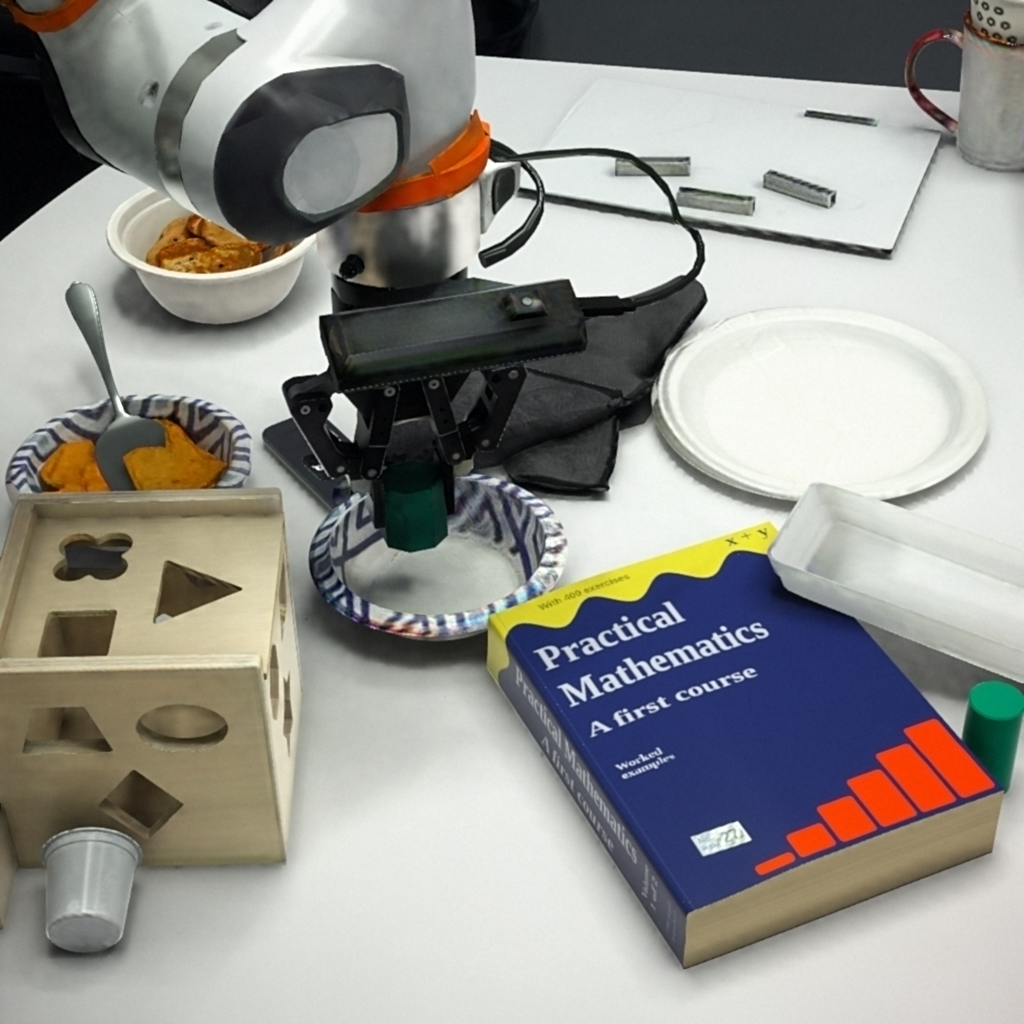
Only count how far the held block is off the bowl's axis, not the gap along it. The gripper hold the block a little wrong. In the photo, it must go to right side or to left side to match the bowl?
Right side
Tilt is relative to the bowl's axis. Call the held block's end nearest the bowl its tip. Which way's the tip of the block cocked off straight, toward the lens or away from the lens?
Toward
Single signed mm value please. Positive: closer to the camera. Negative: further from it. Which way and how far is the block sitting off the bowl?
-5.3
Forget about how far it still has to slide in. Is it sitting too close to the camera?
No
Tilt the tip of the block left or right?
Left
